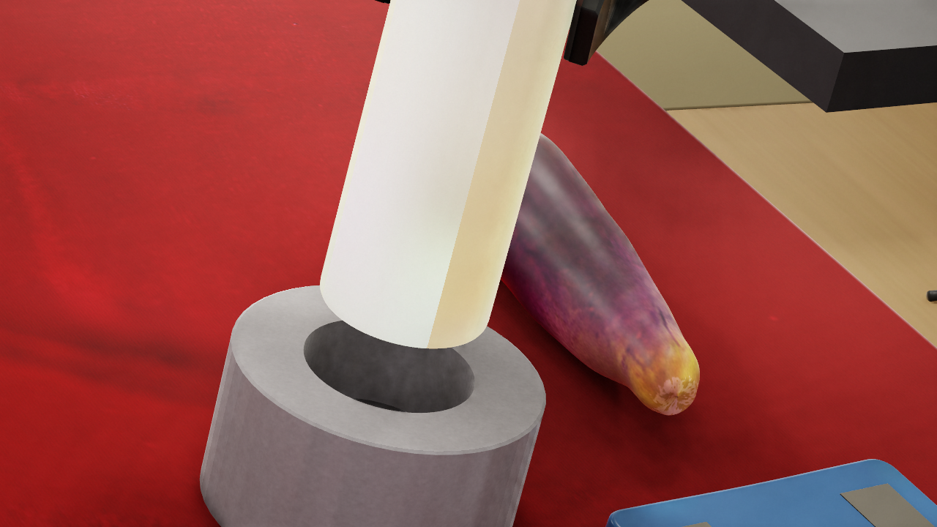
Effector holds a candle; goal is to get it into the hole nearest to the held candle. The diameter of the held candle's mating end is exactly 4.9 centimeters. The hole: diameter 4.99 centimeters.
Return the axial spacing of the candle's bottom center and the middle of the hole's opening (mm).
17.7 mm
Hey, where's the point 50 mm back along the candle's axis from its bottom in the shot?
(444, 148)
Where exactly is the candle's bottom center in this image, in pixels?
(403, 305)
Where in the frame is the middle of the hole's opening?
(389, 365)
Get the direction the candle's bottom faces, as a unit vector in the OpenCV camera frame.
[-0.23, 0.87, 0.44]
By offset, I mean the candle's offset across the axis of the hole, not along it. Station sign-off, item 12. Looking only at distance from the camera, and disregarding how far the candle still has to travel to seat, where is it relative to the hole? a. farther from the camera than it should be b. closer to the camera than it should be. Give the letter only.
a
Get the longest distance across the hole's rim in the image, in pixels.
175 px
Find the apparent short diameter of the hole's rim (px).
85 px
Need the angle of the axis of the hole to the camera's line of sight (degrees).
61.1°
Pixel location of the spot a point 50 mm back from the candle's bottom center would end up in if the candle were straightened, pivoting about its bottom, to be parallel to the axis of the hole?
(442, 149)
